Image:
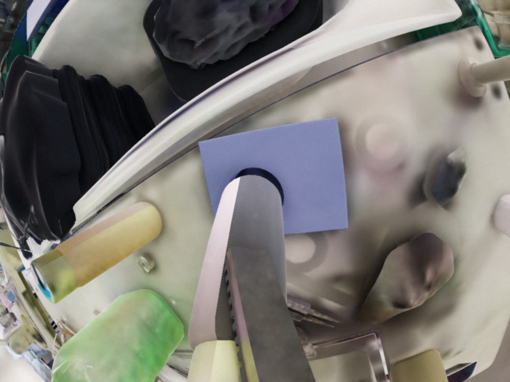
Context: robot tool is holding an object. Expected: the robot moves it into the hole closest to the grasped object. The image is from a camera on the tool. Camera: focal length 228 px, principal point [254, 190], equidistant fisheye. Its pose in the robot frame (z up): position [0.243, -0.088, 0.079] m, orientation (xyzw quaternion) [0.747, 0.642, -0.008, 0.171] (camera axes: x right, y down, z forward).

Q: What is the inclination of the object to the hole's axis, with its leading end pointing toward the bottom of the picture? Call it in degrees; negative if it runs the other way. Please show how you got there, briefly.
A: Leading end at [251, 200]
50 mm back along its center line: [246, 251]
If it were straight, that would be at [223, 232]
The difference has a component of 18.7 px toward the bottom of the picture
At about 1.97 px/mm, that's 18.7 / 1.97 = 9.5 mm
Its rear end leans asin(9.5 / 50) = 11° that way, so its leading end points toward the top of the picture
Final answer: -11
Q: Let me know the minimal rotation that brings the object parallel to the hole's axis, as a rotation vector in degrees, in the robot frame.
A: [9, -13, 0]
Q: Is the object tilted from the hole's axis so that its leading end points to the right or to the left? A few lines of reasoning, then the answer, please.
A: Leading end at [251, 200]
50 mm back along its center line: [246, 251]
If it were straight, that would be at [223, 232]
The difference has a component of 20.6 px to the right
At about 2.14 px/mm, that's 20.6 / 2.14 = 9.6 mm
Its rear end leans asin(9.6 / 50) = 11° that way, so its leading end points to the left
Final answer: Left
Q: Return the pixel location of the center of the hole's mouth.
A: [254, 196]
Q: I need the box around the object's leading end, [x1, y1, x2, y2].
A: [223, 174, 279, 223]
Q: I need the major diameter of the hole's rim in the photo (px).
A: 59
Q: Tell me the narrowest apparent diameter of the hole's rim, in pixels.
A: 55
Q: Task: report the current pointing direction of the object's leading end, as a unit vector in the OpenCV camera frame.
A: [0.04, -0.43, 0.90]
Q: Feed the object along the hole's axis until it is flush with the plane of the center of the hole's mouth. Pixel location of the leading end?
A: [254, 197]
